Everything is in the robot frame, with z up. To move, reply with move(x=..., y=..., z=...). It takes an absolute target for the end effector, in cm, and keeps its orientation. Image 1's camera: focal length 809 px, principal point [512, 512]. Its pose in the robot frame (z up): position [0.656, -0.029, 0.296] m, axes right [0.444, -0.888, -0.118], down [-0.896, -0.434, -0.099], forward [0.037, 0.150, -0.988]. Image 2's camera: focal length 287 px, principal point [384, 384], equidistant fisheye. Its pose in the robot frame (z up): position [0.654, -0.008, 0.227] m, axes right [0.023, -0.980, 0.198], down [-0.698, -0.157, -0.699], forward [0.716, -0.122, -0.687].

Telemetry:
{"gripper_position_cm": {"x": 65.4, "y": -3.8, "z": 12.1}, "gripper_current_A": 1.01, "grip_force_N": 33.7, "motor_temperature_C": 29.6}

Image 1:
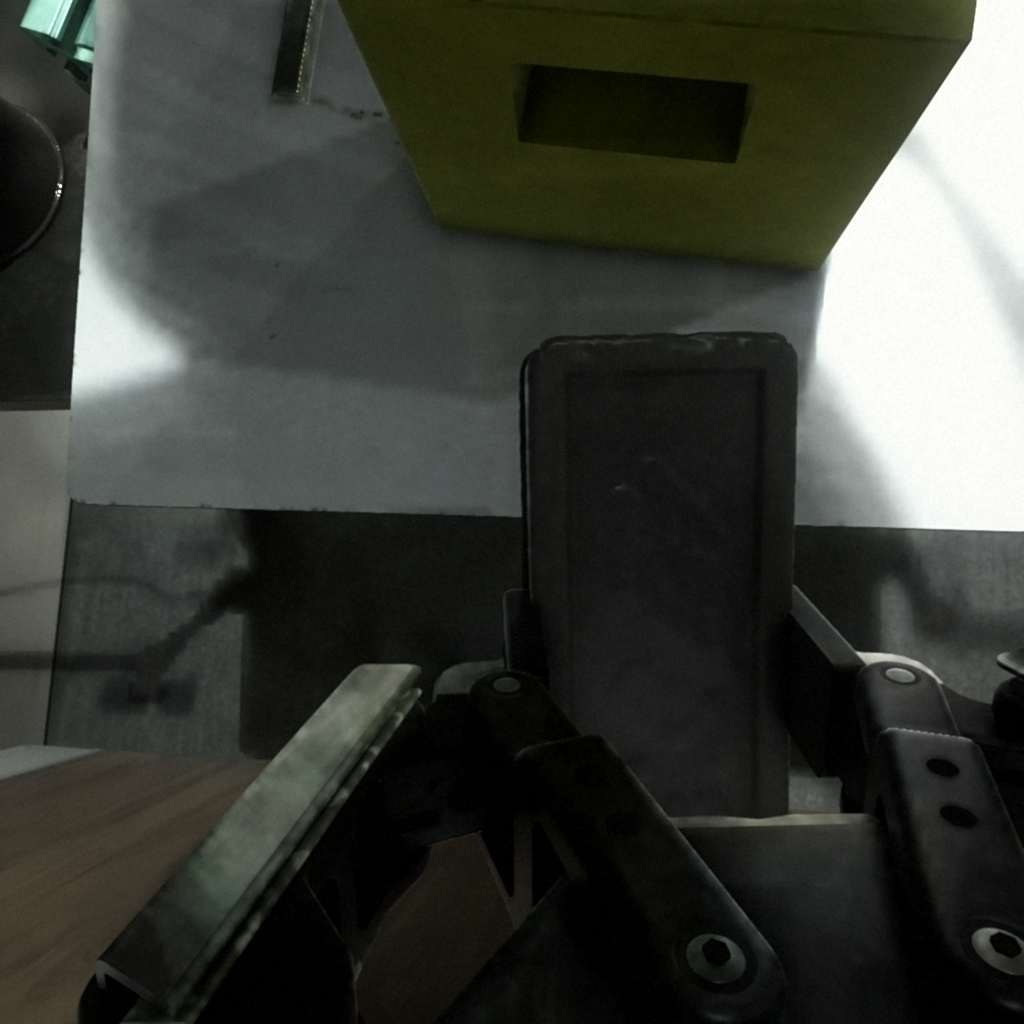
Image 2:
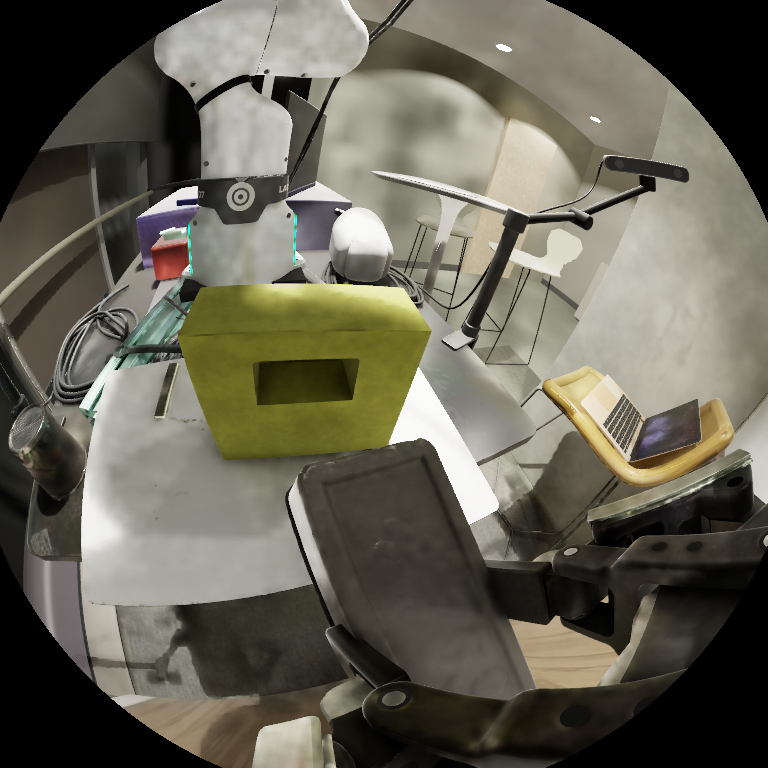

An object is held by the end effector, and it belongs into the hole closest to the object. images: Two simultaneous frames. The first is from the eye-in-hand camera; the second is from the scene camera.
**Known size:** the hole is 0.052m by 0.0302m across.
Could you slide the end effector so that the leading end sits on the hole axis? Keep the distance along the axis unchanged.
move(x=65.1, y=-2.7, z=10.8)
